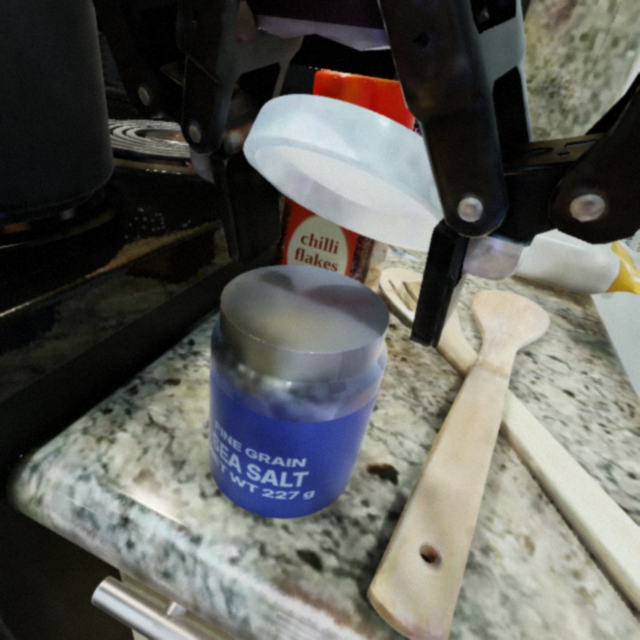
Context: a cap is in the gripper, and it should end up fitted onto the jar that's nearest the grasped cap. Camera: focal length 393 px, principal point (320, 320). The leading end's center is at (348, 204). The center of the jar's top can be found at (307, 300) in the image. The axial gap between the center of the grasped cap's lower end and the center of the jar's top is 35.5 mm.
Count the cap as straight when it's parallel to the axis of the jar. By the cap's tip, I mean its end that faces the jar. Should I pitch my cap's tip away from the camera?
Yes.
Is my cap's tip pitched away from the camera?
No.
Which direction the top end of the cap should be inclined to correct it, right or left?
It should be inclined to the left.
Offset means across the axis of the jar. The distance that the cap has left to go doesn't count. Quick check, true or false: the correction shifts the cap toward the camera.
False
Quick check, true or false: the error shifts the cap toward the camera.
True
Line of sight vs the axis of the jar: 60 degrees
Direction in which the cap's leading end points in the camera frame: [-0.41, 0.91, 0.03]
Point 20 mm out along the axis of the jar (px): (314, 246)
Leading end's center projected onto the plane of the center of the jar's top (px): (329, 307)
